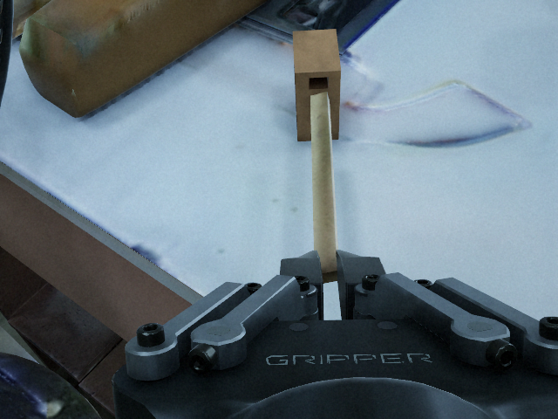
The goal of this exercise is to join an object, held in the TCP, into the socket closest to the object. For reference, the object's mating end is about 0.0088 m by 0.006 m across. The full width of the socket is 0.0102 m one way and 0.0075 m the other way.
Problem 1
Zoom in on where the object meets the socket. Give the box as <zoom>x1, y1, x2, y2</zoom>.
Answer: <zoom>290, 40, 390, 140</zoom>
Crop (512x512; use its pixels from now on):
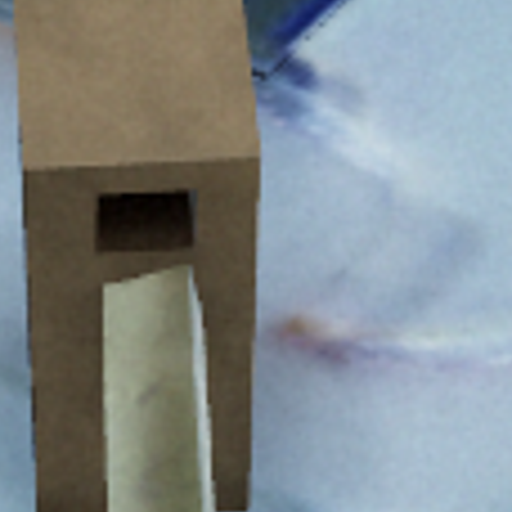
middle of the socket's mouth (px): (146, 222)
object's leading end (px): (152, 299)
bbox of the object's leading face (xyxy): [100, 264, 203, 334]
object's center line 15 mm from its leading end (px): (156, 394)
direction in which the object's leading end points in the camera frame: [0.02, -0.72, 0.69]
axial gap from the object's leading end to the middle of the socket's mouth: 14.4 mm
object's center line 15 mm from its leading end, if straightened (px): (161, 406)
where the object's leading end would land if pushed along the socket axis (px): (144, 203)
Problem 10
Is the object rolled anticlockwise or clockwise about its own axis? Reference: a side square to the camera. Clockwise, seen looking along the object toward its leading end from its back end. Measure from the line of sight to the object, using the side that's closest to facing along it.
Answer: anticlockwise
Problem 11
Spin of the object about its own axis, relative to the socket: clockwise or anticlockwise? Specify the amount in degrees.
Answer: 14.5° anticlockwise
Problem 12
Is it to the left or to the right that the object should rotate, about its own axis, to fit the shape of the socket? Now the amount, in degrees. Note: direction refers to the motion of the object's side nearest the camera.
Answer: 14.5° right
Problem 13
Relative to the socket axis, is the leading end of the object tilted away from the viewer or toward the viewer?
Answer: away
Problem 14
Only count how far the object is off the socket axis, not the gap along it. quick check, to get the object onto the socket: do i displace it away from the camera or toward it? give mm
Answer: away from the camera, 2.3 mm
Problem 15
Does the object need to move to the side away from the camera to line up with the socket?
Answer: Yes
